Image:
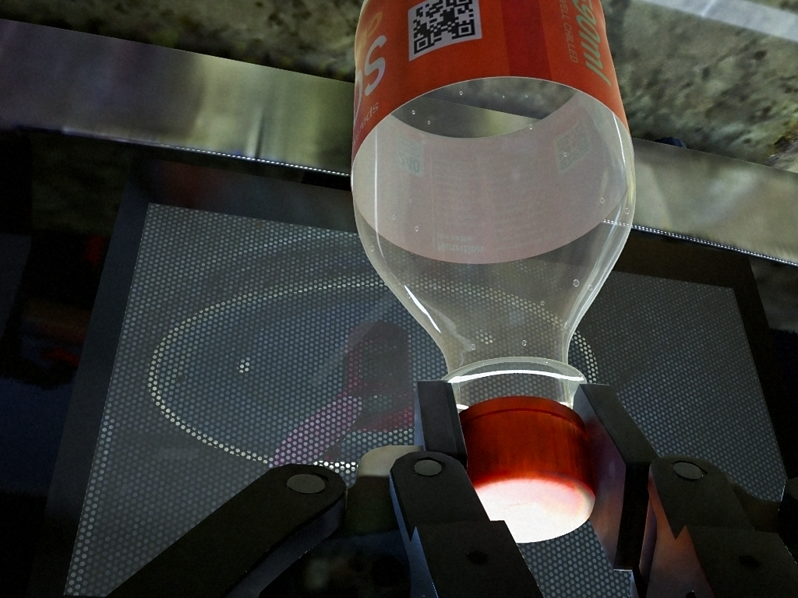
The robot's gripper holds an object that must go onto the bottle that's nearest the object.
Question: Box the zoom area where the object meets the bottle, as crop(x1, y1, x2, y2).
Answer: crop(360, 288, 670, 598)
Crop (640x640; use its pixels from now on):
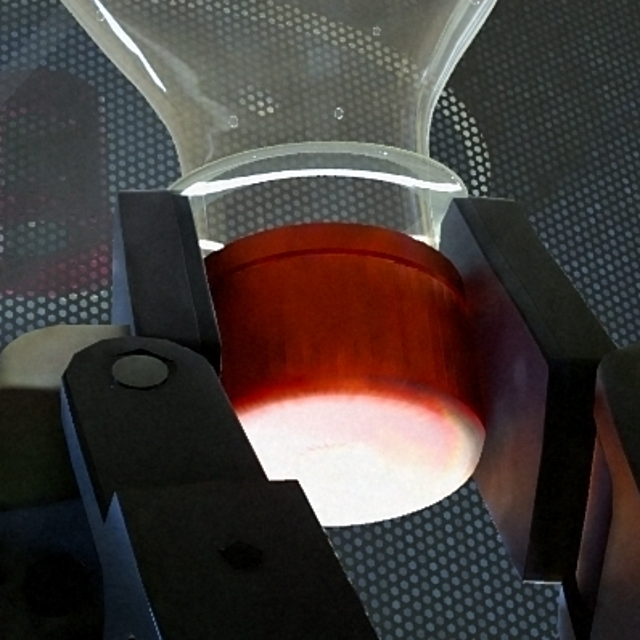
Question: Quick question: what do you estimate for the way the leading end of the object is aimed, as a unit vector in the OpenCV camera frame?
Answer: [0.02, -0.73, 0.68]
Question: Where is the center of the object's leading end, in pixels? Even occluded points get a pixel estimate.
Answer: (317, 308)
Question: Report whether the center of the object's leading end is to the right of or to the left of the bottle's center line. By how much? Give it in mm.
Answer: 0 mm
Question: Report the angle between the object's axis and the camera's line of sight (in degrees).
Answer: 57.3°
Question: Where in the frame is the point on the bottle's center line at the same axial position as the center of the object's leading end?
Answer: (317, 309)
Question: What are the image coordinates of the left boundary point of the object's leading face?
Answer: (172, 318)
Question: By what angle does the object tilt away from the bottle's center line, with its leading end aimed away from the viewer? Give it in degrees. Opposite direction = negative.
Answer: 11.3
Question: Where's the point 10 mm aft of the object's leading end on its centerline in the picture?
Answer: (326, 396)
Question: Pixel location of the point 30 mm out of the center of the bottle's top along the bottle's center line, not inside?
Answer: (336, 521)
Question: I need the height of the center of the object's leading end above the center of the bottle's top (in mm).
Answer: 9 mm
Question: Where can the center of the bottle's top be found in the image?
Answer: (309, 228)
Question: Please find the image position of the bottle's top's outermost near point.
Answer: (303, 156)
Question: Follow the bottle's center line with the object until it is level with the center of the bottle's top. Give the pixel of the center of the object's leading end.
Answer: (310, 227)
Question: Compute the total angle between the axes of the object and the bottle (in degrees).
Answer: 11.3°
